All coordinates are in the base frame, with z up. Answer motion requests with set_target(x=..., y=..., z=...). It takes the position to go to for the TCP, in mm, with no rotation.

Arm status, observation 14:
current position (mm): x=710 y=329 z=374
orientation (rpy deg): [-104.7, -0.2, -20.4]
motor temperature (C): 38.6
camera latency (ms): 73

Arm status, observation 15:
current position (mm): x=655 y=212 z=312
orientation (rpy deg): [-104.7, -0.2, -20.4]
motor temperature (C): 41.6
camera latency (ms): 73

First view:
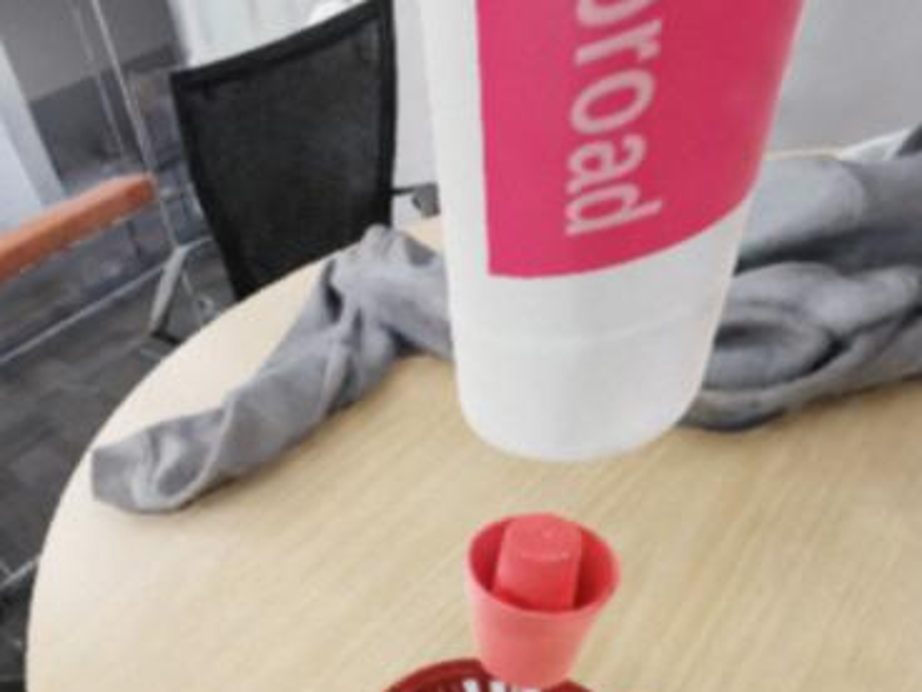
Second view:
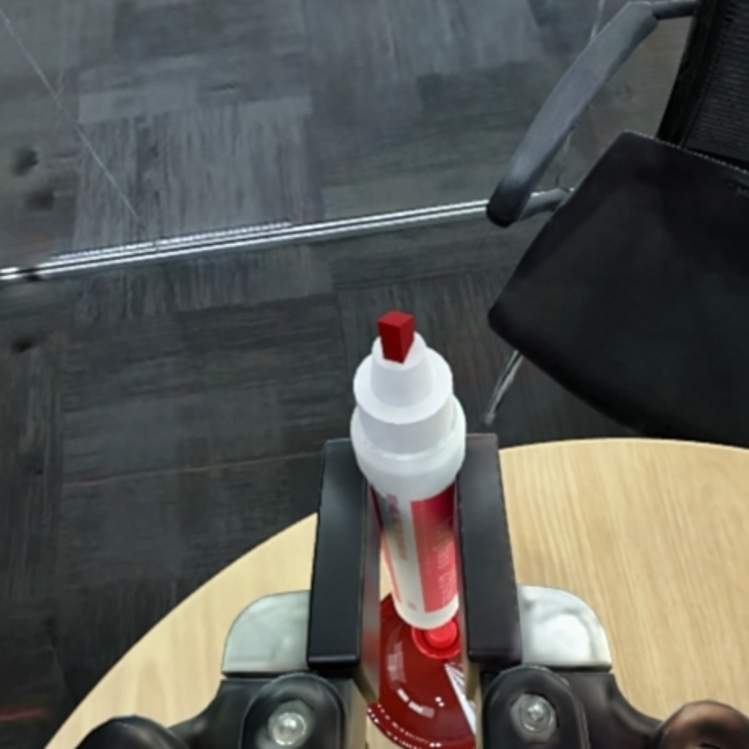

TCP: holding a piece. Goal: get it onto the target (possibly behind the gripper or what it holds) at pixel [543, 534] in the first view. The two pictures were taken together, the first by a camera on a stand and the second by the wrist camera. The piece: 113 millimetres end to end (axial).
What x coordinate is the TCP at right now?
655
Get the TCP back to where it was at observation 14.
set_target(x=710, y=329, z=374)
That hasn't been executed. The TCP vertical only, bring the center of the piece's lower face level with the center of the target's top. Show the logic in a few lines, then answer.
Now at x=655 y=212 z=312
Move by x=0 y=0 z=-27
x: 655 + 0 = 655
y: 212 + 0 = 212
z: 312 - 27 = 285
Answer: set_target(x=655, y=212, z=285)
